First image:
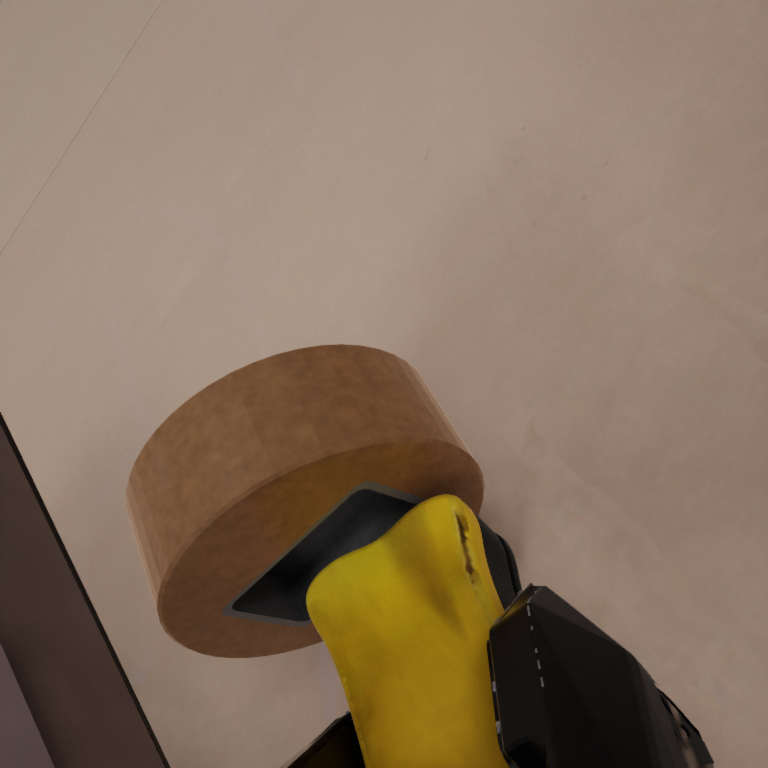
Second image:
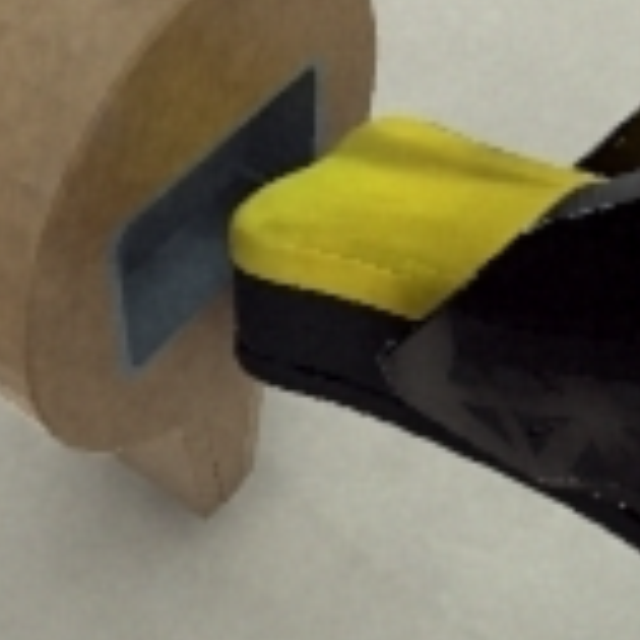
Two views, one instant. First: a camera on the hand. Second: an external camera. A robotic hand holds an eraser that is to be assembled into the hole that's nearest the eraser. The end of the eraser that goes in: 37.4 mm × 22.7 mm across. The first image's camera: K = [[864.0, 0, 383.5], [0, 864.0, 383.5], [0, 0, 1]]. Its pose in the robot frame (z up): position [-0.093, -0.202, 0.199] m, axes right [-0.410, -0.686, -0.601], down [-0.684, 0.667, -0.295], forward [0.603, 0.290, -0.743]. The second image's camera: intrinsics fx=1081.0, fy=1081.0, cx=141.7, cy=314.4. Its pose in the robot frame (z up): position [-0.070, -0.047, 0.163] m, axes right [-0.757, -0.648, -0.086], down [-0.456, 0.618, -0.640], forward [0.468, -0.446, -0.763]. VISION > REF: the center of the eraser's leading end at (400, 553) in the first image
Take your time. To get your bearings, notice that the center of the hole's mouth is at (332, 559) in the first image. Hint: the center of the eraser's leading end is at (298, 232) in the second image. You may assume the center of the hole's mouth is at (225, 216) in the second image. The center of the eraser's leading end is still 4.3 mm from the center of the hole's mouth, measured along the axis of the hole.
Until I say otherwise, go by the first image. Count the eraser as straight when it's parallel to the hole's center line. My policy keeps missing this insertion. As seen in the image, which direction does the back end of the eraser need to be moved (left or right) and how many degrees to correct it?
Right, 5 degrees
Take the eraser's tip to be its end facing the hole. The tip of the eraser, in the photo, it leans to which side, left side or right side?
right
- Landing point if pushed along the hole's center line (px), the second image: (271, 218)
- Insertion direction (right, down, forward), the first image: [-0.41, -0.68, 0.60]
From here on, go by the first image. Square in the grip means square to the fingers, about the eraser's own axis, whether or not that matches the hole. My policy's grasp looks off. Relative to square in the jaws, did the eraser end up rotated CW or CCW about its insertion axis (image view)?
CW
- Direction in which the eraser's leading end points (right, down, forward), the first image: [-0.29, -0.62, 0.73]
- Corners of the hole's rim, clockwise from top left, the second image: (112, 239), (319, 58), (311, 200), (131, 374)
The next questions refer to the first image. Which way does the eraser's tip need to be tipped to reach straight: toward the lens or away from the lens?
Toward the lens, by 10°.
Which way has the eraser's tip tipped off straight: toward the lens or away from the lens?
Away from the lens, by 10°.
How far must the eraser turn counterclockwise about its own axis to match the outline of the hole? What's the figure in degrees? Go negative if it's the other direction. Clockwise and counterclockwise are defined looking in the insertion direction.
11
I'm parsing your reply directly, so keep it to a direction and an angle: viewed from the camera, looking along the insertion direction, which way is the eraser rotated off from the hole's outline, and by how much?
clockwise 11°
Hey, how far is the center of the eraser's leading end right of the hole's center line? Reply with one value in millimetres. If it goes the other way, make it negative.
13
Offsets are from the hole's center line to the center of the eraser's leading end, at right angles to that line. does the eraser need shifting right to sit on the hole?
no
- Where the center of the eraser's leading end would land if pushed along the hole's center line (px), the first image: (391, 536)
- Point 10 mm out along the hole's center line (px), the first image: (351, 601)
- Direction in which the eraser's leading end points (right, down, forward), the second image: [-0.72, -0.33, 0.61]
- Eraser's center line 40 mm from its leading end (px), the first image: (472, 736)
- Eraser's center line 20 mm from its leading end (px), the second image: (431, 278)
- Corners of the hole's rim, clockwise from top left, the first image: (225, 610), (362, 485), (434, 510), (306, 622)
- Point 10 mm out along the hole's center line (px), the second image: (291, 251)
